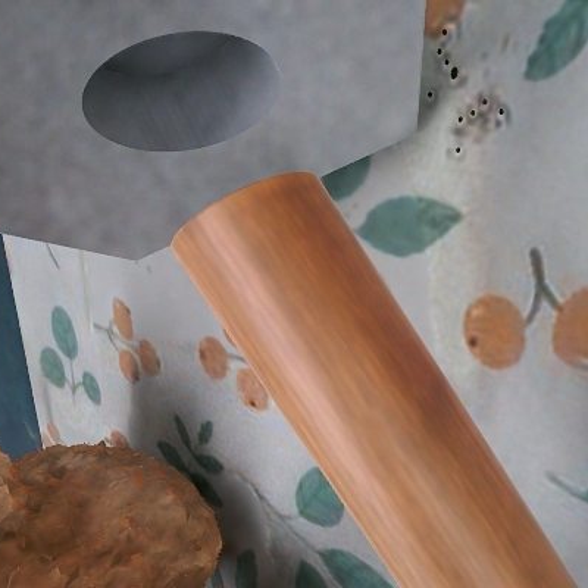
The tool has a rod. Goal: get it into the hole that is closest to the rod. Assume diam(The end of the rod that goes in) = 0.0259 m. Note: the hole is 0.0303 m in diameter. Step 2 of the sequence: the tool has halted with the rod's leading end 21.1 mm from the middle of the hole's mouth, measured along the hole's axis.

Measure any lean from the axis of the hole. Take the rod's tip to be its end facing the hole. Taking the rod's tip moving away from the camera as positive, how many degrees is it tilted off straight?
-4°
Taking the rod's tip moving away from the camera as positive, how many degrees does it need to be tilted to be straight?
4°
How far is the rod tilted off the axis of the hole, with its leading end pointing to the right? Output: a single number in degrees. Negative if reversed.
-6
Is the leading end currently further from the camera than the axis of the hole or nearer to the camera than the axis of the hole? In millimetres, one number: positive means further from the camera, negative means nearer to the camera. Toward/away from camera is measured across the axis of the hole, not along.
-0.1
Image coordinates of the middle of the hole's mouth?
[193, 100]
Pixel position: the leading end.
[249, 212]
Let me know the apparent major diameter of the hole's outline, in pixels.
201
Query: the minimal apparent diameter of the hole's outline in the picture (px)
117
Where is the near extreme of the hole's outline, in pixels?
[159, 34]
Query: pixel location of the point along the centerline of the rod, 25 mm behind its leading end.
[331, 337]
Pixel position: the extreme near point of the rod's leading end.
[237, 187]
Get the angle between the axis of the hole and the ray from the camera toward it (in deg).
57
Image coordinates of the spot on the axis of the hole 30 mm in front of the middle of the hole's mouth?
[274, 259]
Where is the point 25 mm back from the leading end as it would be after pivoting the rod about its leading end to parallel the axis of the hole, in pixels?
[317, 345]
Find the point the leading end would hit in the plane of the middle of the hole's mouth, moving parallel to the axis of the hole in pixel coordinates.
[191, 100]
